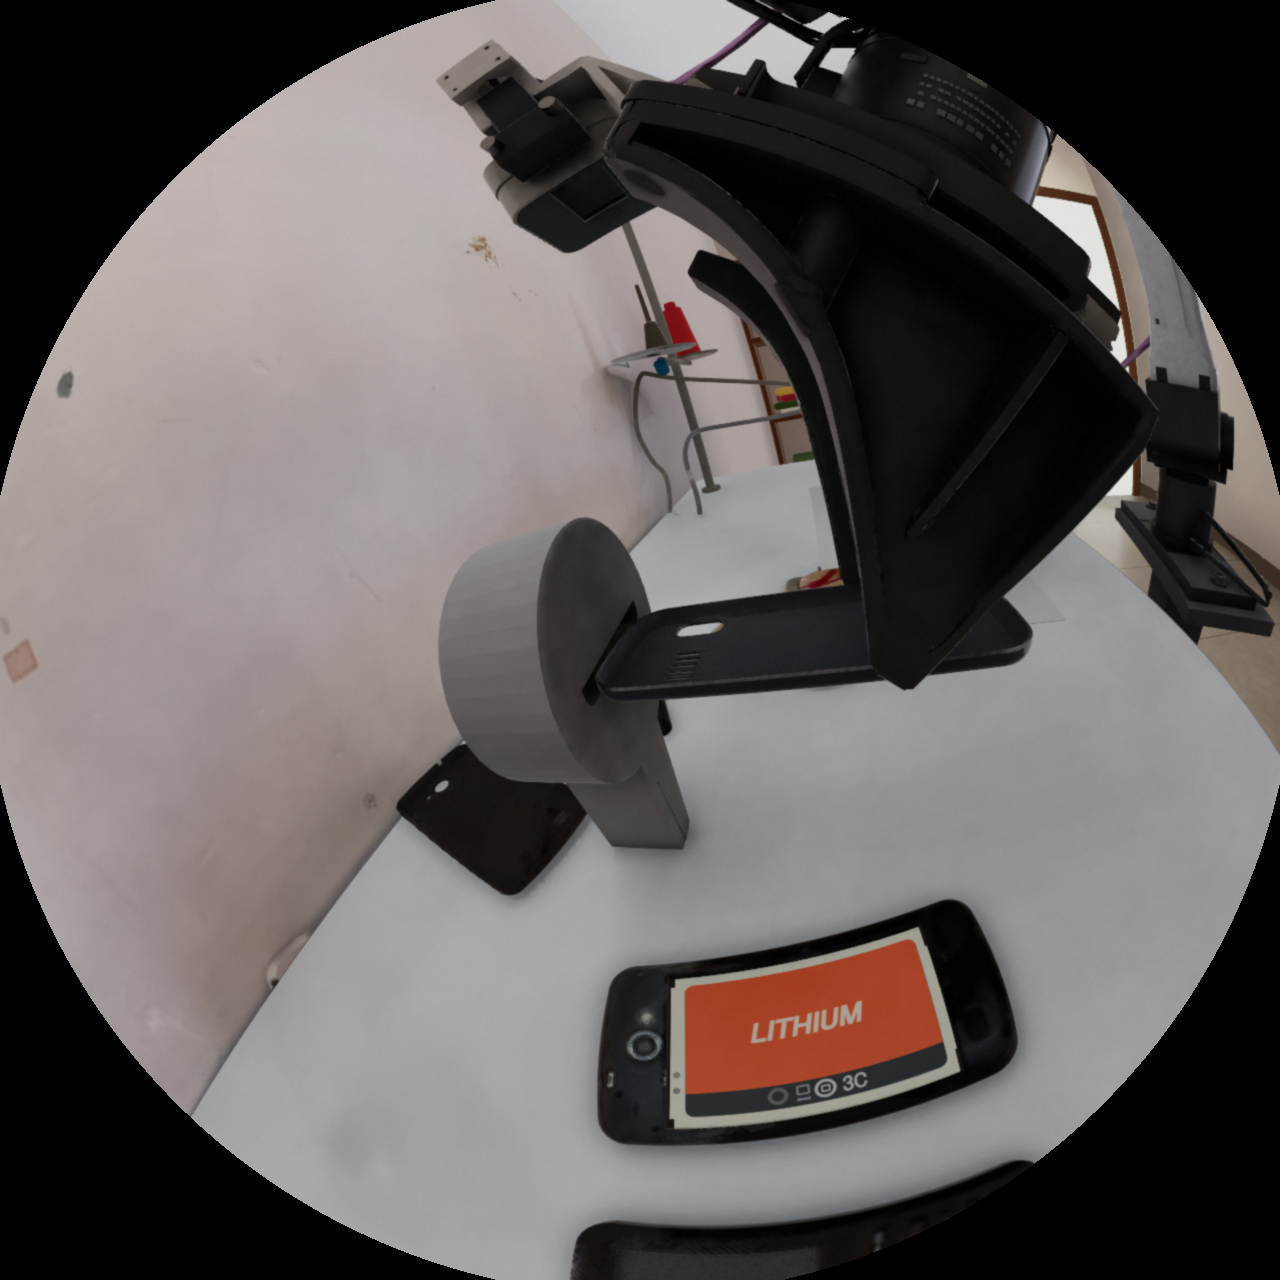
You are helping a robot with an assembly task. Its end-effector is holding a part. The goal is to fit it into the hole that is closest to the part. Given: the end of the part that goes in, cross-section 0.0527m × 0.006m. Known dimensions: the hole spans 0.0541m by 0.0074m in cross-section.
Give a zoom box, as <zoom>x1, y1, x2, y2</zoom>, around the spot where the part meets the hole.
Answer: <zoom>550, 410, 1120, 980</zoom>
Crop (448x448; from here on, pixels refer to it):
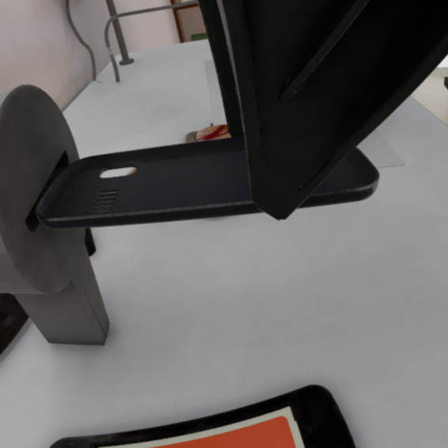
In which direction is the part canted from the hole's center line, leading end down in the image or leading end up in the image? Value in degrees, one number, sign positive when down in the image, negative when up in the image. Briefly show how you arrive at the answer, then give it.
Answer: Leading end at (52, 190)
50 mm back along its center line: (178, 177)
If it were straight, that would be at (178, 174)
The difference has a component of 3.2 px down in the image
At about 2.77 px/mm, that's 3.2 / 2.77 = 1.2 mm
Its rear end leans asin(1.2 / 50) = 1° that way, so its leading end points up in the image
So: -1
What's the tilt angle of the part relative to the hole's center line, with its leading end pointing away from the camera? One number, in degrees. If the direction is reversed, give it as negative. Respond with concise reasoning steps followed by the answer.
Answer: If it were straight, the part would be seen about 66° from end-on
It's seen about 64° from end-on
Its rear end leans 66 - 64 = 2° towards the camera, so its leading end points away from the camera
So: 2
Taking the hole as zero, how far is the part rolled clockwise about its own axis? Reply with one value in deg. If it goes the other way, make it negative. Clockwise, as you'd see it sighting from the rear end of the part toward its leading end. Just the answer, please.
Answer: 5
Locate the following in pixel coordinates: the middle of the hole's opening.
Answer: (51, 187)
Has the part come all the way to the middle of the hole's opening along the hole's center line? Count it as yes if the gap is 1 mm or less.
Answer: Yes
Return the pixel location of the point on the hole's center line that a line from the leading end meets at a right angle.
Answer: (52, 187)
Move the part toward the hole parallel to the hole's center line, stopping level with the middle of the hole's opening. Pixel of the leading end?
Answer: (50, 191)
